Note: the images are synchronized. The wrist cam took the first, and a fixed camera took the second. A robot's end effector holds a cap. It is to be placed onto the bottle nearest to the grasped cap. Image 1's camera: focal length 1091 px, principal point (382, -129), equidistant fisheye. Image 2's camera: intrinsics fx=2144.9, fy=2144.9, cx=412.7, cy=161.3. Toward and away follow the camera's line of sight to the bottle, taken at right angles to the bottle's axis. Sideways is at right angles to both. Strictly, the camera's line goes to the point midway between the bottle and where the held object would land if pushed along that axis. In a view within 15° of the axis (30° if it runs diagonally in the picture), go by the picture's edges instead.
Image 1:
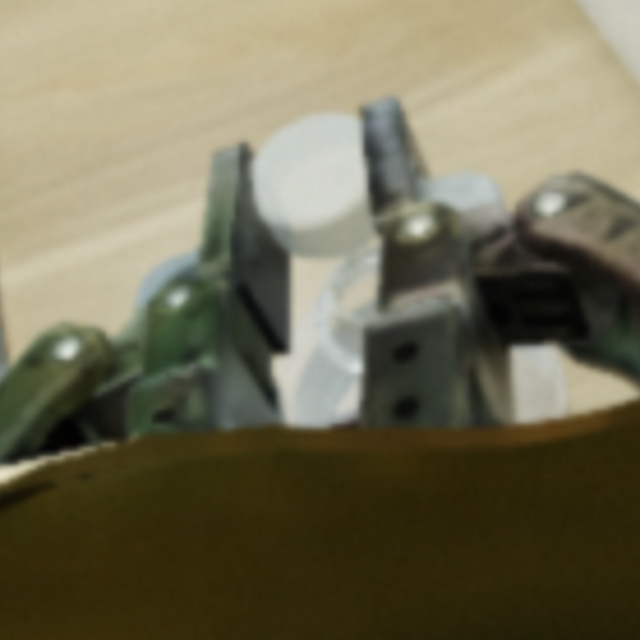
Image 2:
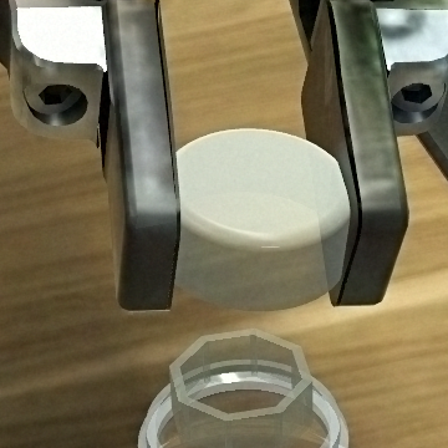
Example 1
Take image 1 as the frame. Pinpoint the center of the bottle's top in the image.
(374, 283)
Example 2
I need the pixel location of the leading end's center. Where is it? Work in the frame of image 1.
(333, 201)
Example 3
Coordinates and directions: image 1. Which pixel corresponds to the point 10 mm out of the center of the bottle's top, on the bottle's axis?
(362, 257)
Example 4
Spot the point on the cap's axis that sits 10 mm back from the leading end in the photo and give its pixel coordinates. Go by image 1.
(314, 169)
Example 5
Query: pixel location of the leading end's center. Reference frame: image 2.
(251, 249)
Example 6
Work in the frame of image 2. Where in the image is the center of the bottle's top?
(240, 373)
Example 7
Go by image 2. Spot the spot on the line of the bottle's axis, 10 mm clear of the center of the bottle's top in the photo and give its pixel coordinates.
(238, 316)
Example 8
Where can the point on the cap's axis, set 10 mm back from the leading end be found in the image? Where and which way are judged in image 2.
(257, 188)
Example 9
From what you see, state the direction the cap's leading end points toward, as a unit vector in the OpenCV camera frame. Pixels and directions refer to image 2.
[-0.12, 0.81, 0.58]
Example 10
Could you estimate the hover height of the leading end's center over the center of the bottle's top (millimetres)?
24.3
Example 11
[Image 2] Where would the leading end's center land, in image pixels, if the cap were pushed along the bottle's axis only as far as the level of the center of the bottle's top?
(255, 391)
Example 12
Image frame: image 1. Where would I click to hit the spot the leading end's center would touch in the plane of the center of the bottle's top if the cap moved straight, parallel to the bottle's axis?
(363, 267)
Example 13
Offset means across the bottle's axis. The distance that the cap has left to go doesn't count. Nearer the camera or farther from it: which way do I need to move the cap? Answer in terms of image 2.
Farther from it.
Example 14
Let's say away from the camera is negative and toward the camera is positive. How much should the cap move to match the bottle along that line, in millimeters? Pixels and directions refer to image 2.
-4.0 mm
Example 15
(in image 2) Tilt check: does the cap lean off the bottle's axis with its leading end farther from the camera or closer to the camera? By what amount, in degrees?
2° farther
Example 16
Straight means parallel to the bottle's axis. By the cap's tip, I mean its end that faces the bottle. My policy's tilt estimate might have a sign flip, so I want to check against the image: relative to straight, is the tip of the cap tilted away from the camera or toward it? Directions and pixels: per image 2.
The tip is tilted away from the camera.
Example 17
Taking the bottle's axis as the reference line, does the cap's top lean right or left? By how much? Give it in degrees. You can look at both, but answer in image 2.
6° right
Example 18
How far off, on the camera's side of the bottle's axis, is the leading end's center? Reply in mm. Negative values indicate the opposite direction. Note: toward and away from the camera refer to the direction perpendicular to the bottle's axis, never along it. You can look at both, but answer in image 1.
-4.4
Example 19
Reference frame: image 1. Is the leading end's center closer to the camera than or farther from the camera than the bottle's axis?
Farther
